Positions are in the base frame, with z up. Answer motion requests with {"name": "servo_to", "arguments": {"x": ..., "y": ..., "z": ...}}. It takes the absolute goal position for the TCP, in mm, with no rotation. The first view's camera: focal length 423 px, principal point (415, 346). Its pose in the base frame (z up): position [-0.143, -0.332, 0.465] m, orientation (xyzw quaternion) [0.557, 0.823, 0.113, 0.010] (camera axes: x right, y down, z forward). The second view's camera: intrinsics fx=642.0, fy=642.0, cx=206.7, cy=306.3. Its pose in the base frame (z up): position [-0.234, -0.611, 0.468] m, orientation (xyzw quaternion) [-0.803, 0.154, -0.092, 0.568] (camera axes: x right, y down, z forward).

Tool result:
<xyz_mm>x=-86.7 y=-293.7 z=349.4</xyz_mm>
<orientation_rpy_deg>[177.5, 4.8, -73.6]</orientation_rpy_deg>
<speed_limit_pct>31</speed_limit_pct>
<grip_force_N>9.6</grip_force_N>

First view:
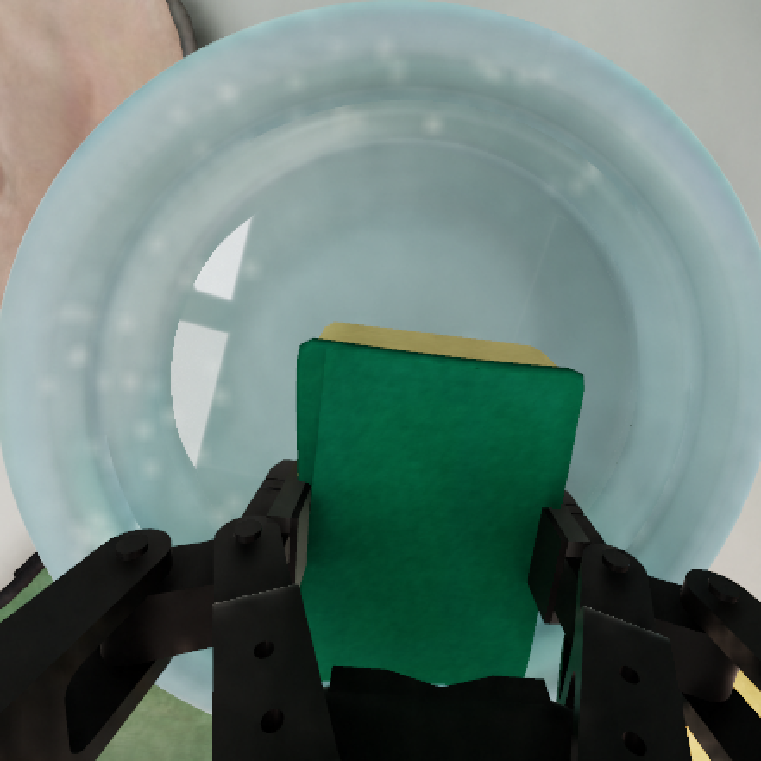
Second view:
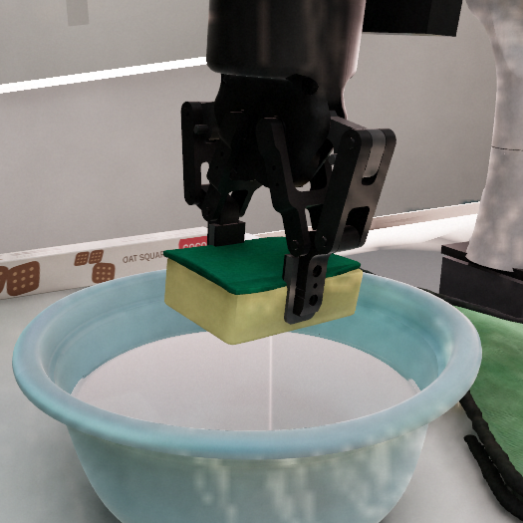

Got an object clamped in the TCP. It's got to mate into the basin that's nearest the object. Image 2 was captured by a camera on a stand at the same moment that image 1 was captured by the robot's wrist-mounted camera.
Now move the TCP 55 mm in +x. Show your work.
Now at x=-86.7 y=-293.7 z=349.4
Move by x=55.0 y=0.0 z=0.0
x: -86.7 + 55.0 = -31.7
y: -293.7 + 0.0 = -293.7
z: 349.4 + 0.0 = 349.4
Answer: {"name": "servo_to", "arguments": {"x": -31.7, "y": -293.7, "z": 349.4}}
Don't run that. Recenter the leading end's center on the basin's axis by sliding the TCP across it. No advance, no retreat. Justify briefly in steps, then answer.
Now at x=-86.7 y=-293.7 z=349.4
Move by x=-10.7 y=-1.9 z=0.0
x: -86.7 - 10.7 = -97.4
y: -293.7 - 1.9 = -295.6
z: 349.4 + 0.0 = 349.4
Answer: {"name": "servo_to", "arguments": {"x": -97.4, "y": -295.6, "z": 349.4}}
